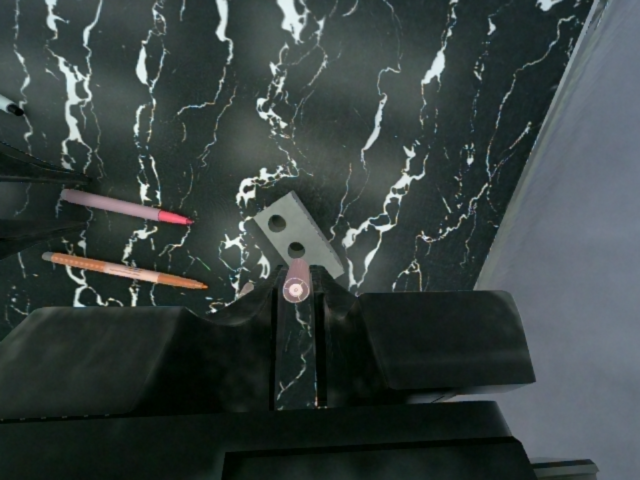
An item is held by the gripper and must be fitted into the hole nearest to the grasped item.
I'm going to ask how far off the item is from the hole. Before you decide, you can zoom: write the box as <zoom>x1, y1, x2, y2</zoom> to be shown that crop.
<zoom>230, 200, 340, 310</zoom>
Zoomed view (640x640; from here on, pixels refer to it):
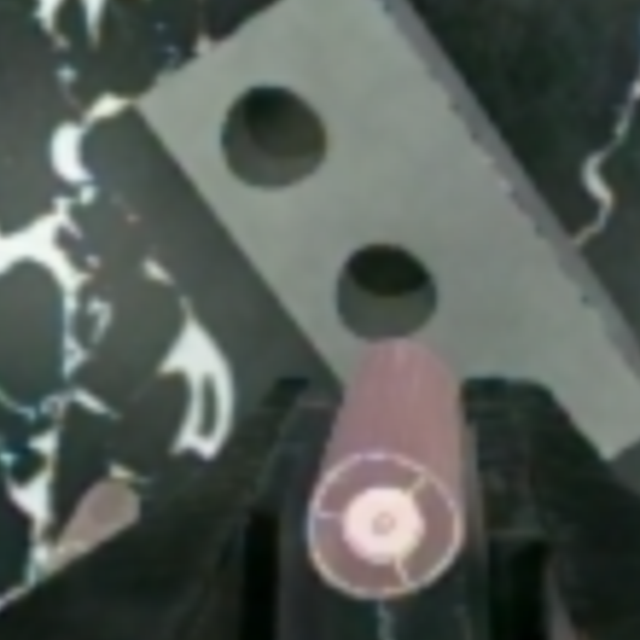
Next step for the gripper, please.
Swing the item's rear end 4° further from the camera, pivoting on its leading end. Shift the item 3.6 mm to the left and 2.6 mm further from the camera. Then guide it straight in.
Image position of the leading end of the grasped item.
[400, 392]
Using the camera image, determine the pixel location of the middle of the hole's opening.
[384, 293]
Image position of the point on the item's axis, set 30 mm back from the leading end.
[387, 490]
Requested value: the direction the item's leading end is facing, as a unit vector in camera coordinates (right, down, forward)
[-0.05, -0.17, 0.98]
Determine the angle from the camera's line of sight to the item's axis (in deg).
16°
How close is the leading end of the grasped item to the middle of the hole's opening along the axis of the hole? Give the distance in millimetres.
Unclear at this size: roughly 40 to 61 mm. A closer look would help.
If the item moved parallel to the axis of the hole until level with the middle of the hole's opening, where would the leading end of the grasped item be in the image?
[413, 279]
